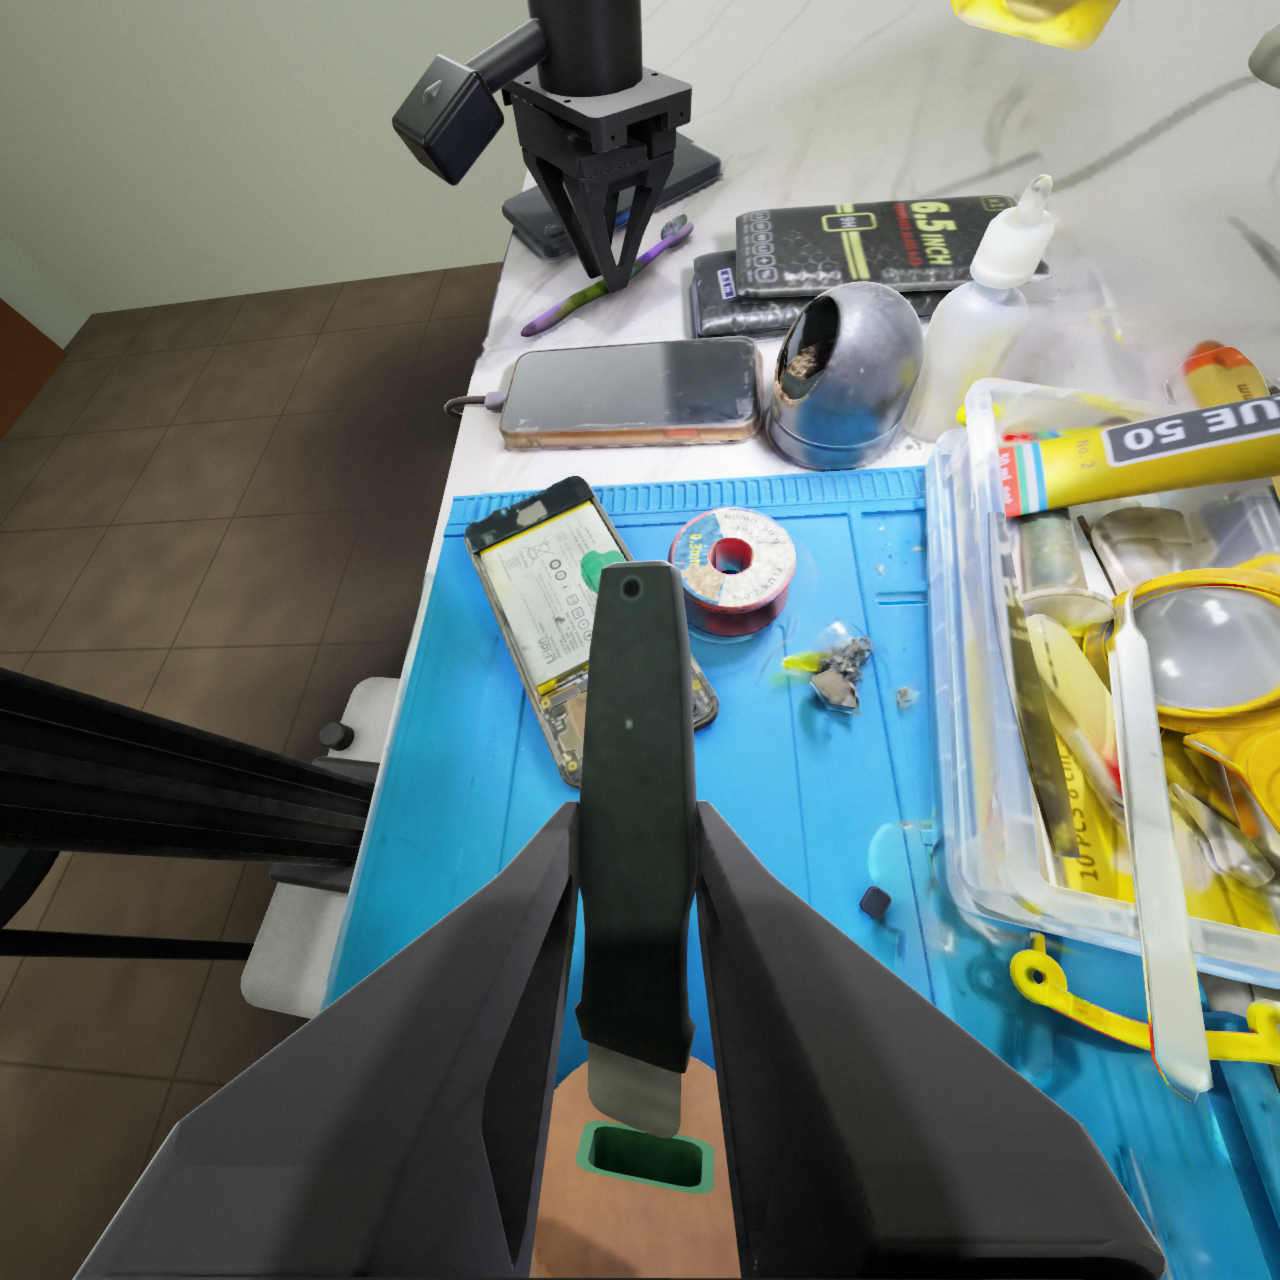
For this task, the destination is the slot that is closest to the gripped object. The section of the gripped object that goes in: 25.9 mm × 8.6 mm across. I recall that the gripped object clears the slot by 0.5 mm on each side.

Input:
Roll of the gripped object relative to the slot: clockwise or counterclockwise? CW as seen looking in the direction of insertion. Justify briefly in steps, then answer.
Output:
Across its leading end, its midline runs from (593, 1110) to (673, 1143)
Matched to the slot, that would run from (589, 1118) to (675, 1133)
So it's rolled about 13° clockwise
=> Clockwise
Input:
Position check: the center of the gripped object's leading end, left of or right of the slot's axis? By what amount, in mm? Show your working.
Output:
Leading end at (631, 1126), slot at (645, 1155)
Gap along the axis ≈ 21.3 mm
Pushed straight in, it lands at (631, 1209)
Its miss has a component of 13.7 px left
Scale that way ≈ 4.36 px/mm
Offset = 13.7 / 4.36 = 3.1 mm
=> Left, 3.1 mm
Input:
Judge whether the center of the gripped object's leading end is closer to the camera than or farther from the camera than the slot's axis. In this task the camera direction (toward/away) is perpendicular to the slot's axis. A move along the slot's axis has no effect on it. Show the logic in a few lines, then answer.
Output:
Leading end at (631, 1126), slot at (645, 1155)
Gap along the axis ≈ 21.3 mm
Pushed straight in, it lands at (631, 1209)
Its miss has a component of 54.6 px closer to the camera
Scale that way ≈ 5.17 px/mm
Offset = 54.6 / 5.17 = 10.6 mm
=> Closer
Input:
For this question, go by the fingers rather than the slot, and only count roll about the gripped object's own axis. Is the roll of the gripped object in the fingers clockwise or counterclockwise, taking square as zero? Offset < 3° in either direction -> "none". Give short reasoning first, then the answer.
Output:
Across its leading end, its midline runs from (593, 1110) to (673, 1143)
Square in the fingers, that would run from (588, 1125) to (675, 1127)
So it's rolled about 22° clockwise
=> Clockwise
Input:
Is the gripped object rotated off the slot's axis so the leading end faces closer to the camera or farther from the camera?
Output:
Closer
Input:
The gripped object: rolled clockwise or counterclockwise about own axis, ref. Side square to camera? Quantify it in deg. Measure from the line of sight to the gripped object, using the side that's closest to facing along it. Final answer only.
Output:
Clockwise, 22°
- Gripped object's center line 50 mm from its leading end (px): (636, 891)
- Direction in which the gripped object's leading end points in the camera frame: [-0.02, 1.00, 0.00]
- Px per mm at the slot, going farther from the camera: 4.7
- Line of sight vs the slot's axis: 37°
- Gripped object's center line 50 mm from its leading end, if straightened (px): (633, 911)
